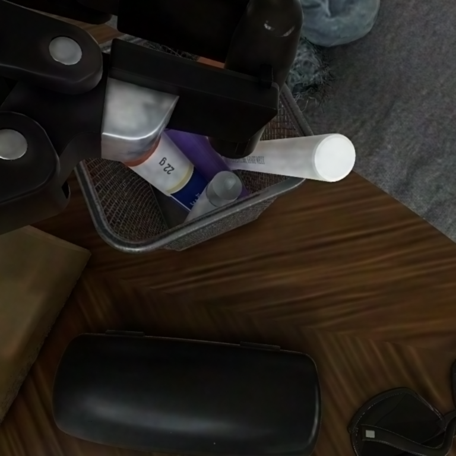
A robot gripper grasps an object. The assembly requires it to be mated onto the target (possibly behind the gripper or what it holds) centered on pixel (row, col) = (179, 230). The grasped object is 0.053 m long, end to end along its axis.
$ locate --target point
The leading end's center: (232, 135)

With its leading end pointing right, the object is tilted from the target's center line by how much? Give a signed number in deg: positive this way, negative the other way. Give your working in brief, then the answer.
Leading end at (232, 135)
50 mm back along its center line: (276, 11)
If it were straight, that would be at (229, 11)
The difference has a component of 47.2 px right
At about 4.83 px/mm, that's 47.2 / 4.83 = 9.8 mm
Its back end leans asin(9.8 / 50) = 11° that way, so its leading end points left
Final answer: -11
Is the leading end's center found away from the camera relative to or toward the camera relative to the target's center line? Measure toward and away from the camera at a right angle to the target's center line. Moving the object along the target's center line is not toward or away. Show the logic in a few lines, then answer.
Leading end at (232, 135), target at (230, 179)
Gap along the axis ≈ 26.3 mm
Pushed straight on, it lands at (233, 166)
Its miss has a component of 13.0 px away from the camera
Scale that way ≈ 2.14 px/mm
Offset = 13.0 / 2.14 = 6.1 mm
Final answer: Away
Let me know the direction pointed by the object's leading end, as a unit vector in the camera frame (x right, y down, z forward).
[-0.17, 0.24, 0.96]
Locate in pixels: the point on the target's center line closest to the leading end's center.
(229, 151)
